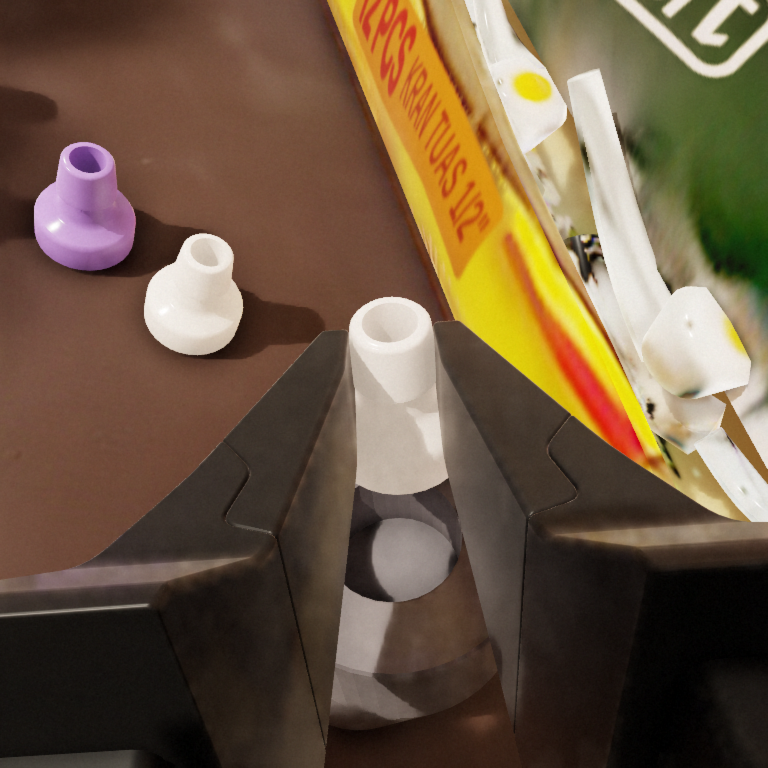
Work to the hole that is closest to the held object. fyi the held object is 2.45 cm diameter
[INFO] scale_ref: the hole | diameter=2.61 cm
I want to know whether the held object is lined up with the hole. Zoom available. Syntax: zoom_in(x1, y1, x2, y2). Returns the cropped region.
zoom_in(230, 250, 620, 640)
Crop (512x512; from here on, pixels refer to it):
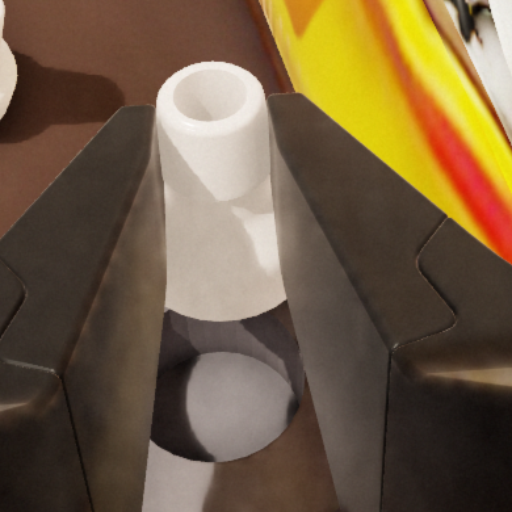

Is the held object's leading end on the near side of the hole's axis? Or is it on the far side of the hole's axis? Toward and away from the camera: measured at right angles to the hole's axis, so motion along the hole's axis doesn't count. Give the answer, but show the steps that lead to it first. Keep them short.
Leading end at (223, 246), hole at (213, 375)
Gap along the axis ≈ 19.6 mm
Pushed straight in, it lands at (229, 321)
Its miss has a component of 51.7 px to the far side
Scale that way ≈ 6.02 px/mm
Offset = 51.7 / 6.02 = 8.6 mm
So: Far side

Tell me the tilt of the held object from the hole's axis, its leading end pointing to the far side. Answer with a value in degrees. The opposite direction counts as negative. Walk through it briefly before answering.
Leading end at (223, 246)
20 mm back along its center line: (214, 144)
If it were straight, that would be at (214, 148)
The difference has a component of 3.7 px to the far side
At about 6.37 px/mm, that's 3.7 / 6.37 = 0.6 mm
Its back end leans asin(0.6 / 20) = 2° that way, so its leading end points to the near side
So: -2

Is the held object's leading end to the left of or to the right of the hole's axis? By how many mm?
Right, 3.2 mm

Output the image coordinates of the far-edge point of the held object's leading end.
(215, 177)

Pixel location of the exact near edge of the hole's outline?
(222, 461)

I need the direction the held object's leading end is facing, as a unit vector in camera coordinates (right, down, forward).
[0.07, 0.65, 0.75]

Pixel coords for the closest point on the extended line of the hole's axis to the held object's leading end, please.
(204, 303)
